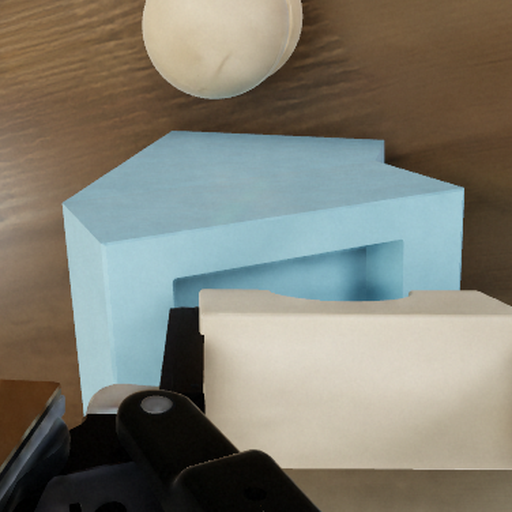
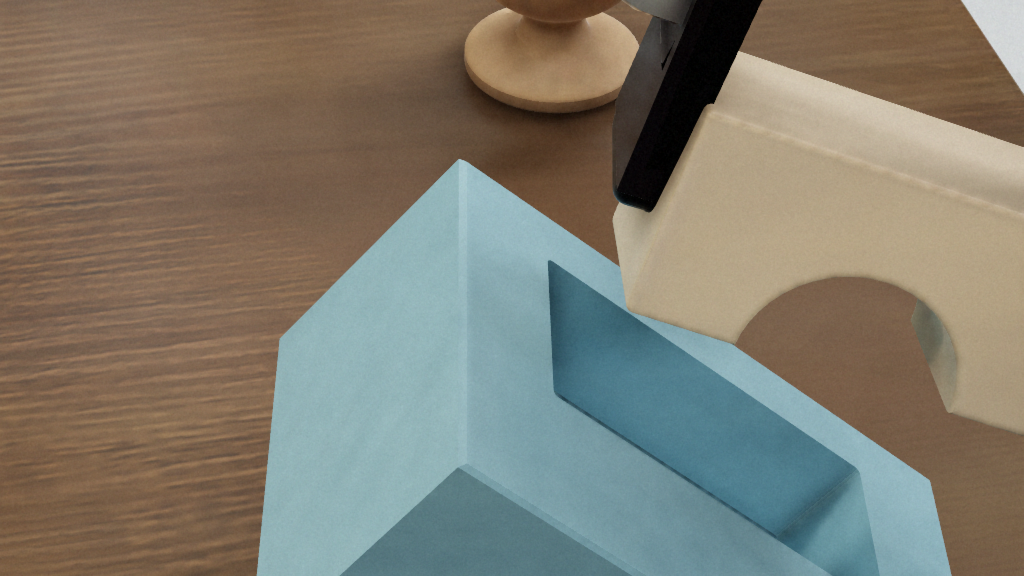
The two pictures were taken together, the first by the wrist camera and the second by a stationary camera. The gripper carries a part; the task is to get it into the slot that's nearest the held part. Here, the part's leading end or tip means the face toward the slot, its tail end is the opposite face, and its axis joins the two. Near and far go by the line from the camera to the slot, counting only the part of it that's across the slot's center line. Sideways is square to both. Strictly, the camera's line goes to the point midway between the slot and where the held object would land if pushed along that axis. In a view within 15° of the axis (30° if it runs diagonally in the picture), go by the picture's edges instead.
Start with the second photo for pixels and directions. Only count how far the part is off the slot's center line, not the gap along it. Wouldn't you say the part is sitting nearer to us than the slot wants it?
Yes

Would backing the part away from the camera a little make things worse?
No

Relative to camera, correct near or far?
Far

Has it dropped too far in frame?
No

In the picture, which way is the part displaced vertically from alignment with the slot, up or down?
Up

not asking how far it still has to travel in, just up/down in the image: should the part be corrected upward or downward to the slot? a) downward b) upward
a

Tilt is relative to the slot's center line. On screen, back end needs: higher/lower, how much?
Lower, 23°

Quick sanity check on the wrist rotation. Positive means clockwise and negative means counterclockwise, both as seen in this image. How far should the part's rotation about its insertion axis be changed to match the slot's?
-5°

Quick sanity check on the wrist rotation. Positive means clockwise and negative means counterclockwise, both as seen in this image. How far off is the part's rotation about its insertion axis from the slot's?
5°
